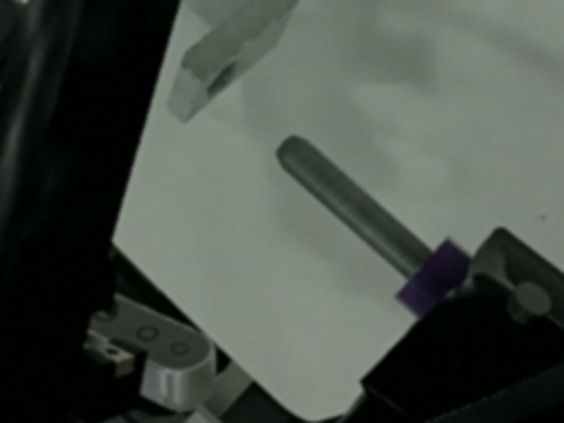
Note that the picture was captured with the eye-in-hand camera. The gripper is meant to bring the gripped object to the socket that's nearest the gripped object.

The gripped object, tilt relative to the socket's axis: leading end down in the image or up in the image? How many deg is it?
0°
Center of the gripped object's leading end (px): (283, 144)
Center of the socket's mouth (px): (223, 77)
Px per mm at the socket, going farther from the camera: 1.0
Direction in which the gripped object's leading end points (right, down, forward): [-0.73, -0.63, 0.26]
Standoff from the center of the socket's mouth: 18.4 mm
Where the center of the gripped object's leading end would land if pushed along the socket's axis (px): (220, 86)
